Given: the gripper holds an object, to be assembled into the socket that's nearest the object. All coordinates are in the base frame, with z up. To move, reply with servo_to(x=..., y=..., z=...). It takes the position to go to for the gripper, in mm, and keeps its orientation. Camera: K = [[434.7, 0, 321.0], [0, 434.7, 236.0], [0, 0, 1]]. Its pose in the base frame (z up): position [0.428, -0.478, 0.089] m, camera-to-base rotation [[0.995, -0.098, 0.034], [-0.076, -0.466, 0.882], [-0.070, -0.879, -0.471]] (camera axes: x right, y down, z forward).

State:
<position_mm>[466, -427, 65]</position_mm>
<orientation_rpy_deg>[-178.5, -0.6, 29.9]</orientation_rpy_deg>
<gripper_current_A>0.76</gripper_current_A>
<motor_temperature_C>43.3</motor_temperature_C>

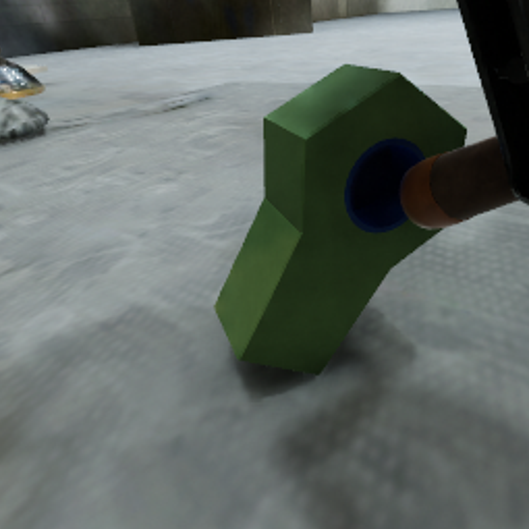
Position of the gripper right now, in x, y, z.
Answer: [466, -427, 65]

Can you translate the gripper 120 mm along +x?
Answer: servo_to(x=586, y=-427, z=65)
